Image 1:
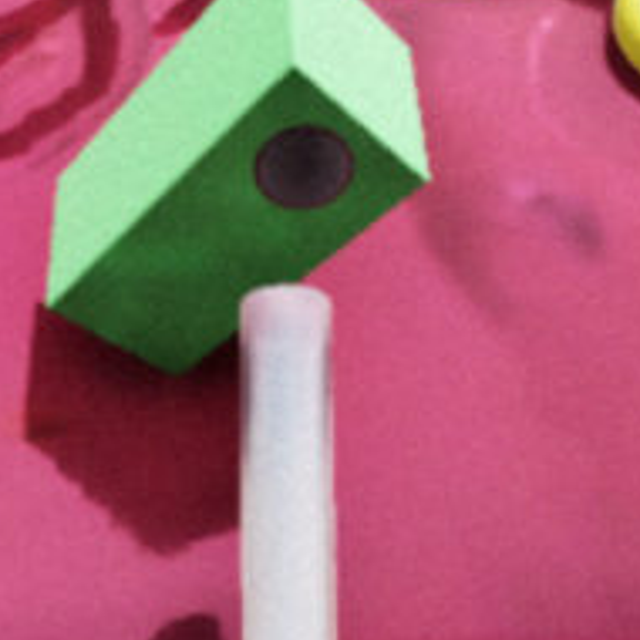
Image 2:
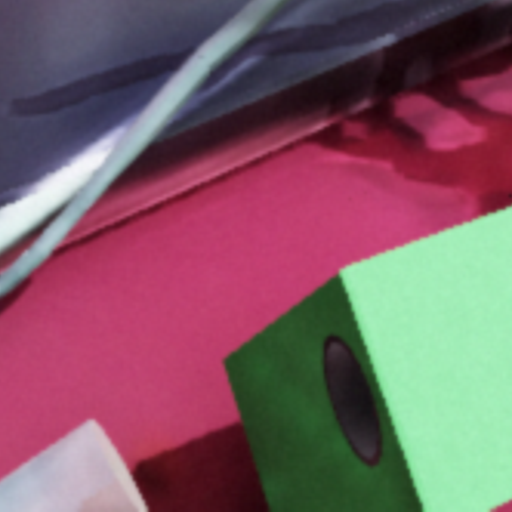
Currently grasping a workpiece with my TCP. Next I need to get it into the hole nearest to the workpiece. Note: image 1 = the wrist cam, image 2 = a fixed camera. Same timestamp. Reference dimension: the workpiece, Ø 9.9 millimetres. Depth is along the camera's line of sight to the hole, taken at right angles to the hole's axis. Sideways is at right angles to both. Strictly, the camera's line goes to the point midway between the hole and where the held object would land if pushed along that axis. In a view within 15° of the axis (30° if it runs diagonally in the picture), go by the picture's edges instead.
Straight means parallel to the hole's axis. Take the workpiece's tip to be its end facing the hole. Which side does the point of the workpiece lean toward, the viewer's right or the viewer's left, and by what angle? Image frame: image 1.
The viewer's right, 3.0°
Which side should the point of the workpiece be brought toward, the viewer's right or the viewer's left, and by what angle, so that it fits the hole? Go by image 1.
The viewer's left, 3.0°
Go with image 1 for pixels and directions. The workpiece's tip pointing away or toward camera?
toward
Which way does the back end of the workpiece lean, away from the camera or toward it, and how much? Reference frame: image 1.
Away from the camera, 20.5 degrees.
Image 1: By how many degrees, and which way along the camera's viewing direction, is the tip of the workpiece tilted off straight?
20.5° toward the camera
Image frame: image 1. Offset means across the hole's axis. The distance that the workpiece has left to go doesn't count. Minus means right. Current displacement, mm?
3 mm
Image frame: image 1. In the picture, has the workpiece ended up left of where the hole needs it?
Yes
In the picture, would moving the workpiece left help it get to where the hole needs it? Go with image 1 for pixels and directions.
No
